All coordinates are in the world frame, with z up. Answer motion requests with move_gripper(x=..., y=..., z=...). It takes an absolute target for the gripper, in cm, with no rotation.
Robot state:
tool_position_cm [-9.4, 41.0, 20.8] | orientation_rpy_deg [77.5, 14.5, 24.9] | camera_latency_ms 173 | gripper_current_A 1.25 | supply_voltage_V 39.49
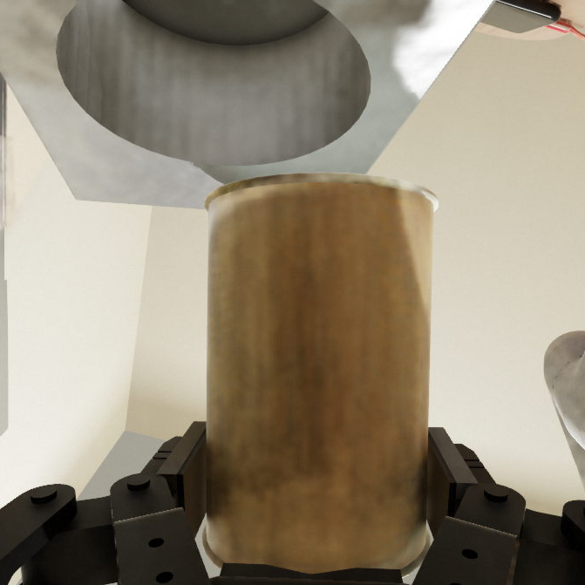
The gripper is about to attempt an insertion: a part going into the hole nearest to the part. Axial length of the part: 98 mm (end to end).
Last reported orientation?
[77.5, 14.5, 24.9]
